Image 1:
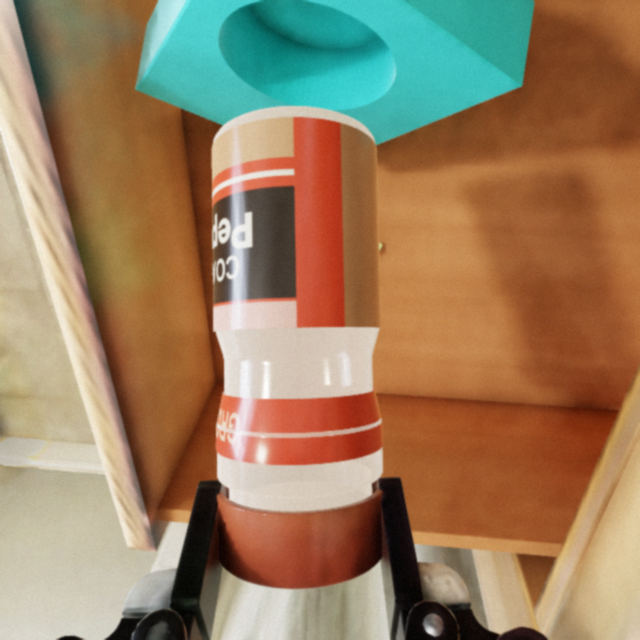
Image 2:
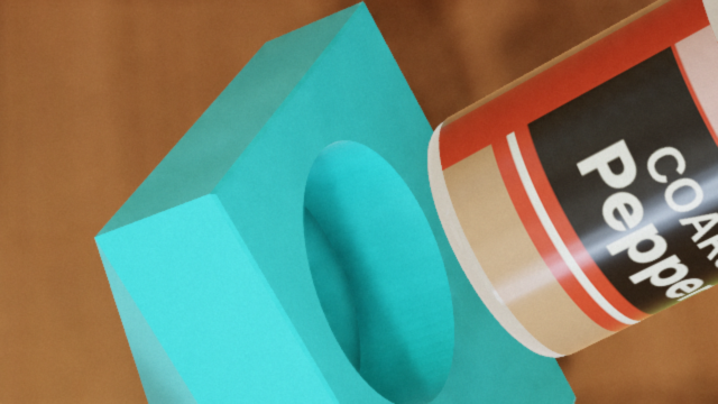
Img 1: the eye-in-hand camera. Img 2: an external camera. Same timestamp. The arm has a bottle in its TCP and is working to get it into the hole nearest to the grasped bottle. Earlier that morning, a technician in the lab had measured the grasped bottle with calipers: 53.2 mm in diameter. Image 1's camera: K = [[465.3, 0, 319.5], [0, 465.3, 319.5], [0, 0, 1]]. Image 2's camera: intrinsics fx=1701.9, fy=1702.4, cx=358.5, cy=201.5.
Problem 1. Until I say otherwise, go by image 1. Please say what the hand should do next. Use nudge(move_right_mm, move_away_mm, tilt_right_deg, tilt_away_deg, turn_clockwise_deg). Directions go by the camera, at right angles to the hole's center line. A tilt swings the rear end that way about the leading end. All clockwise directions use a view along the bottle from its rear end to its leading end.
nudge(-0.1, -2.4, -10, 2, 0)
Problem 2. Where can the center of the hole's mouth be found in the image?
[307, 64]
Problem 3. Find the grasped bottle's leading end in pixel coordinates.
[294, 141]
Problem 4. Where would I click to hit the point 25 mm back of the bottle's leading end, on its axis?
[296, 217]
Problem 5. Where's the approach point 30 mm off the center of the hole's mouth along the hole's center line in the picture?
[292, 154]
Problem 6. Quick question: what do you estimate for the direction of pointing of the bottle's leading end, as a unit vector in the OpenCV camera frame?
[-0.02, -1.00, 0.05]
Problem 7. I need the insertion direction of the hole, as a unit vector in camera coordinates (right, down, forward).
[0.16, -0.99, 0.04]
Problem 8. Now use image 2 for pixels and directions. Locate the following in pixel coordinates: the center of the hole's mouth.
[383, 272]
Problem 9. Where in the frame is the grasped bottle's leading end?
[492, 243]
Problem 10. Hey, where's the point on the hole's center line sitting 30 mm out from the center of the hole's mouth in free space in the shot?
[509, 230]
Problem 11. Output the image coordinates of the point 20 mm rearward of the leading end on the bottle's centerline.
[578, 199]
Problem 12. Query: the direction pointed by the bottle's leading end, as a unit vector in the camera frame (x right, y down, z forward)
[-0.81, 0.45, 0.37]
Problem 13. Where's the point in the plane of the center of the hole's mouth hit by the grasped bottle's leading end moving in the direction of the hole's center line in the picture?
[389, 277]
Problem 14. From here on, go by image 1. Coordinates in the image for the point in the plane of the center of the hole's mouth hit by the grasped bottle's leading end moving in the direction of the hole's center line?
[306, 68]
